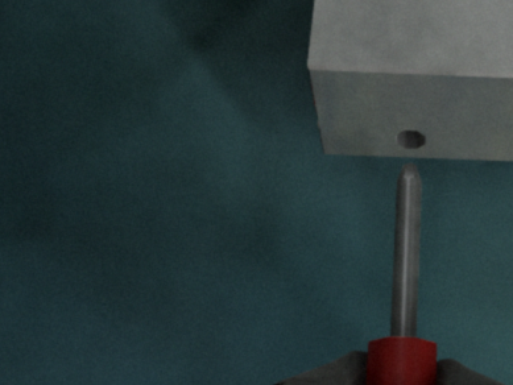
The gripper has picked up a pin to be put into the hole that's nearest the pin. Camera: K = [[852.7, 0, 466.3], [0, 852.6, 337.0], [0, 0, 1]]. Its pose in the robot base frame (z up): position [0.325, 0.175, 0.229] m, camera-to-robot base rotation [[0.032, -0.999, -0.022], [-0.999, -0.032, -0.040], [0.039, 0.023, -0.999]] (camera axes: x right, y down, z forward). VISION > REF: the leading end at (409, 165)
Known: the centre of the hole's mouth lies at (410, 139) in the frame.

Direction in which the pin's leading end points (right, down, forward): [0.02, -0.97, 0.26]
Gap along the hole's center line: 11 mm
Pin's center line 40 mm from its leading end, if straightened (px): (401, 345)
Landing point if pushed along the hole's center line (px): (412, 119)

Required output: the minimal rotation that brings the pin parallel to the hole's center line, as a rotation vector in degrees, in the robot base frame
[0, 8, 0]

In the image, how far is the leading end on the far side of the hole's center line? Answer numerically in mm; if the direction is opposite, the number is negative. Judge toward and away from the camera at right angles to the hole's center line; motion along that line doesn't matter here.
-7

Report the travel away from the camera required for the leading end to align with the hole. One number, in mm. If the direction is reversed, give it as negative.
+7

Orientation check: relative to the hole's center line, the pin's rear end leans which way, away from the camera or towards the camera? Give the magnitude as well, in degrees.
Away, 8°

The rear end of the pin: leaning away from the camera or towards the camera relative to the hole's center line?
Away

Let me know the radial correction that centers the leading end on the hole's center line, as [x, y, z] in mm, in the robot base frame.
[-2.9, 0.4, -6.3]

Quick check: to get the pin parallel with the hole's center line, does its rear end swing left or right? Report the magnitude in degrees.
Left, 1°

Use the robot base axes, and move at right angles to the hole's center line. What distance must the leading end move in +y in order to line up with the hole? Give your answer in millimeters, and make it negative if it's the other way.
0

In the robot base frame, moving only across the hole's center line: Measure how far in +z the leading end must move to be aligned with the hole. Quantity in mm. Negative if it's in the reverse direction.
-6

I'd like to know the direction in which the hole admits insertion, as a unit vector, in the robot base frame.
[0.91, 0.00, -0.42]
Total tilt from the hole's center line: 9°
